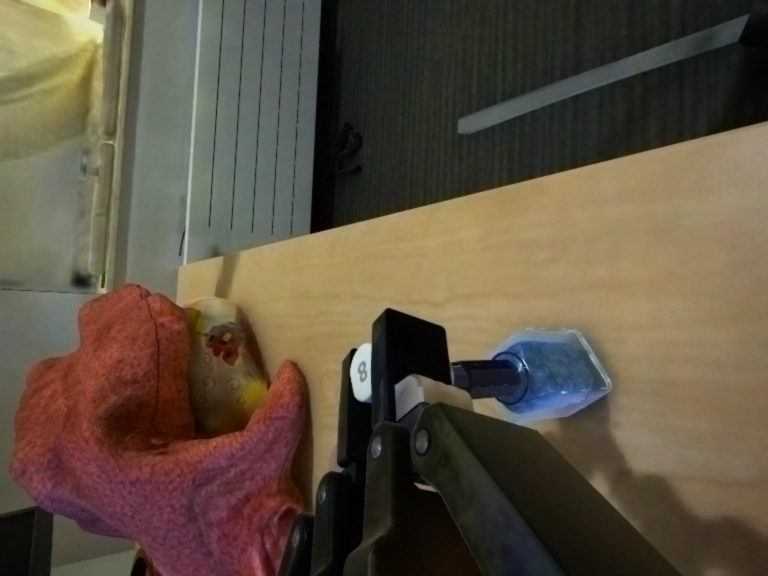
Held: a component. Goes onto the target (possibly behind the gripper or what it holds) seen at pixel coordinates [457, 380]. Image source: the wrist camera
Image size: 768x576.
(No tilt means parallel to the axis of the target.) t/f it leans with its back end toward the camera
false
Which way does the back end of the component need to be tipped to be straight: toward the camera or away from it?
The back end needs to be tipped toward the camera.
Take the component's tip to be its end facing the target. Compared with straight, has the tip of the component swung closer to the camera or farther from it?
closer
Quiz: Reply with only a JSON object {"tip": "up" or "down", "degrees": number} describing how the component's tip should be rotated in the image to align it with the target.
{"tip": "up", "degrees": 7}
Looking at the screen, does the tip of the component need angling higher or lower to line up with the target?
Higher
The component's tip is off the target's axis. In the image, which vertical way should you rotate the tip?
Up
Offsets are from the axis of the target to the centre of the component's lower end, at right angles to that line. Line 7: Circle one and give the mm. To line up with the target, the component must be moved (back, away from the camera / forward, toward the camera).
Forward, toward the camera, 1.5 mm
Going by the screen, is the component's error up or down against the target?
The error is up on the screen.
